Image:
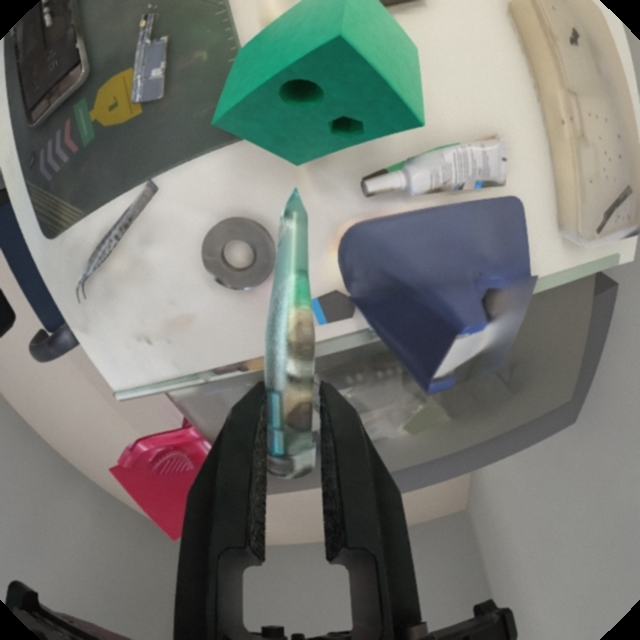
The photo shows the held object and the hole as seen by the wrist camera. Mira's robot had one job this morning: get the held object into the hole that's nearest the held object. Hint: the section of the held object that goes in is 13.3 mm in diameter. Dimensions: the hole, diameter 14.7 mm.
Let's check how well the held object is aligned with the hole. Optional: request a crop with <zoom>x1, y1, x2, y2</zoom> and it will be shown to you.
<zoom>180, 10, 490, 320</zoom>
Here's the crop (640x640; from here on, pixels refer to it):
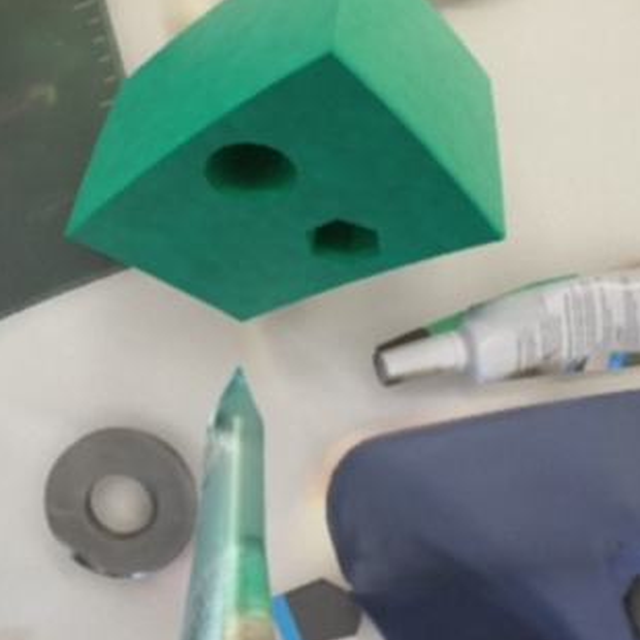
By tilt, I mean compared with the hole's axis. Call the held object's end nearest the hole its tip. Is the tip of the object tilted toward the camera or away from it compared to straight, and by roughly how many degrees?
Toward the camera, 5.9°
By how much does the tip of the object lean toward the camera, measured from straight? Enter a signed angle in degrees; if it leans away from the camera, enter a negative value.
5.9°
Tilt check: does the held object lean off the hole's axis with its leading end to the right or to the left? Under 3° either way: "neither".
Left
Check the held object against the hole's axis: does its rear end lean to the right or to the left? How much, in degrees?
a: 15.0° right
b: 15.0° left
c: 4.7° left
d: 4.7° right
d
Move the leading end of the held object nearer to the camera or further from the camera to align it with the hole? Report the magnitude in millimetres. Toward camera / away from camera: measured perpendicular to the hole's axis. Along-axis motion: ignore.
Nearer, 5 mm
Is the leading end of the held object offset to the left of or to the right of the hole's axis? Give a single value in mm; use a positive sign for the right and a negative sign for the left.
3
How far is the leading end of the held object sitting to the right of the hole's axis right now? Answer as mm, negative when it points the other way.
3
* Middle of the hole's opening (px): (250, 174)
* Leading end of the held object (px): (238, 363)
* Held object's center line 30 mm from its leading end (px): (229, 569)
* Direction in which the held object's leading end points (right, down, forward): [0.04, -0.99, -0.12]
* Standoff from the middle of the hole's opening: 33 mm
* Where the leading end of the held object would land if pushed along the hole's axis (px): (265, 196)
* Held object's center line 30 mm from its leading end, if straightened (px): (212, 566)
